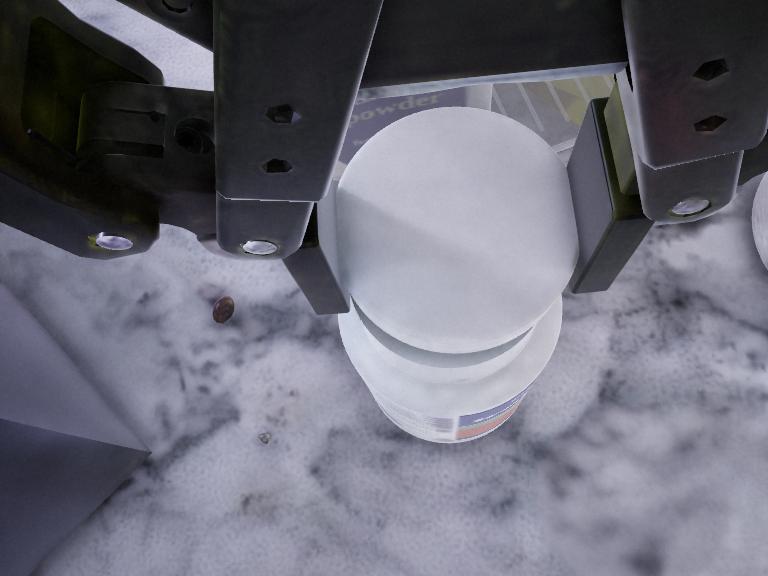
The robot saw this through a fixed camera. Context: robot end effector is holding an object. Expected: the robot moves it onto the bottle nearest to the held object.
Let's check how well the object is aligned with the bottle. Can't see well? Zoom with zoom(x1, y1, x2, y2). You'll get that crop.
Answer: zoom(220, 60, 620, 460)
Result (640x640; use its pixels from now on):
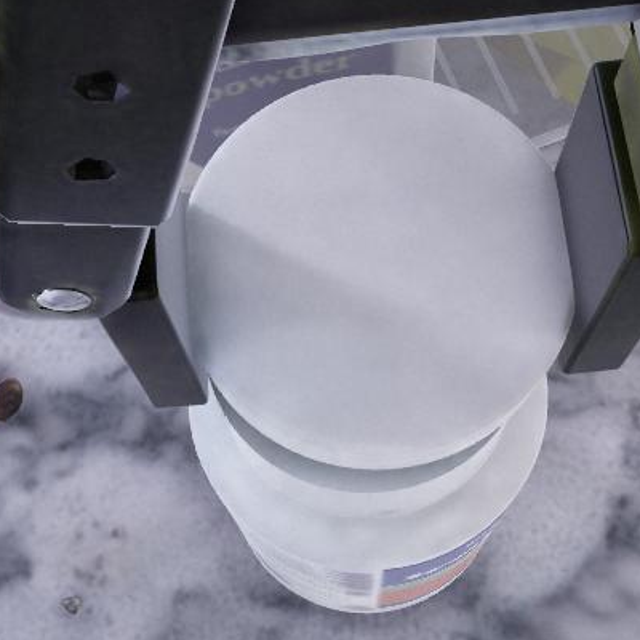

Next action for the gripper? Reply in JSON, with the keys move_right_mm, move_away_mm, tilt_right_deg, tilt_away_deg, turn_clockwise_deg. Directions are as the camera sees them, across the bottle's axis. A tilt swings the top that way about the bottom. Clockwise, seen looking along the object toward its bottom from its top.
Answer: {"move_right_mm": -1.0, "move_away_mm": -5.5, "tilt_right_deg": -2, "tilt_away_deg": 3, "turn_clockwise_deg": 0}
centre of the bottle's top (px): x=364, y=331
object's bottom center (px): x=373, y=284
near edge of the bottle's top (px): x=363, y=493
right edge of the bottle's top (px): x=532, y=332
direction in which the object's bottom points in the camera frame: [0.06, 0.26, 0.96]
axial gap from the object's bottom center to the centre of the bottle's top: 2.2 mm
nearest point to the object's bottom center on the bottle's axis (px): x=364, y=325
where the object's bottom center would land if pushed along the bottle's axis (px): x=373, y=290
